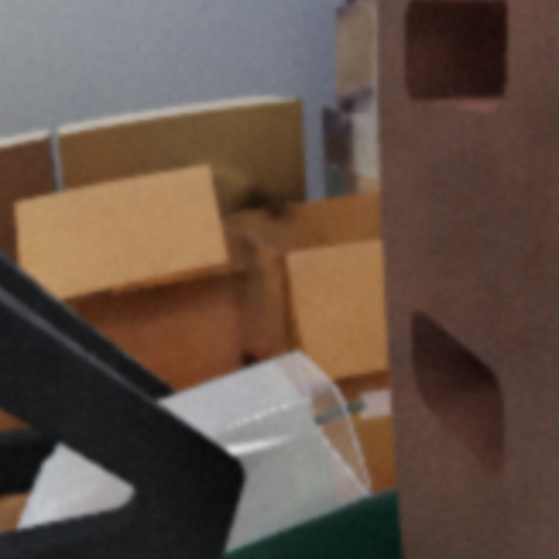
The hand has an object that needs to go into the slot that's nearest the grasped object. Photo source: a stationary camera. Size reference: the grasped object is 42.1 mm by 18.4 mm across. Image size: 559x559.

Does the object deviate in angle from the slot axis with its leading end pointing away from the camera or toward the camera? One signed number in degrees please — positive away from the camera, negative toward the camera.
-3

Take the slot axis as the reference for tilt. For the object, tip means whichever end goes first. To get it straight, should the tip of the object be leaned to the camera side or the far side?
Lean it 3° to the far side.

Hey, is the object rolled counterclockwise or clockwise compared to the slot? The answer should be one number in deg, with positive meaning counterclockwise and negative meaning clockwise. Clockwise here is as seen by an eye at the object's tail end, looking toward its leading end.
10

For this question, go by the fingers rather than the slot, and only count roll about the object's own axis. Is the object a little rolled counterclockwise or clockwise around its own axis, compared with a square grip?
Counterclockwise

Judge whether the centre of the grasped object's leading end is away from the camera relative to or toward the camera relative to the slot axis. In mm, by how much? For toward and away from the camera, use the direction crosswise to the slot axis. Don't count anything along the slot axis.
0 mm

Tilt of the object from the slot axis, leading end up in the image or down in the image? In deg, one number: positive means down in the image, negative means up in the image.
-8

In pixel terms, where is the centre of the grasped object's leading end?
(364, 403)

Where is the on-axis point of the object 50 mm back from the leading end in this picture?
(85, 509)

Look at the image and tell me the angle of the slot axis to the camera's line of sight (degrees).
71°

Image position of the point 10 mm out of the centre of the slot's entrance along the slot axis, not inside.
(397, 396)

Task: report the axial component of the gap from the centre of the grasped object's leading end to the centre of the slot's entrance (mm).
16 mm

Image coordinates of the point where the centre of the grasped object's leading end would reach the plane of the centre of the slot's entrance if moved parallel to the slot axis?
(452, 386)

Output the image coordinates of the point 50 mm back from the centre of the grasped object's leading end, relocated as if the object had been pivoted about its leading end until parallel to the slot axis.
(70, 467)
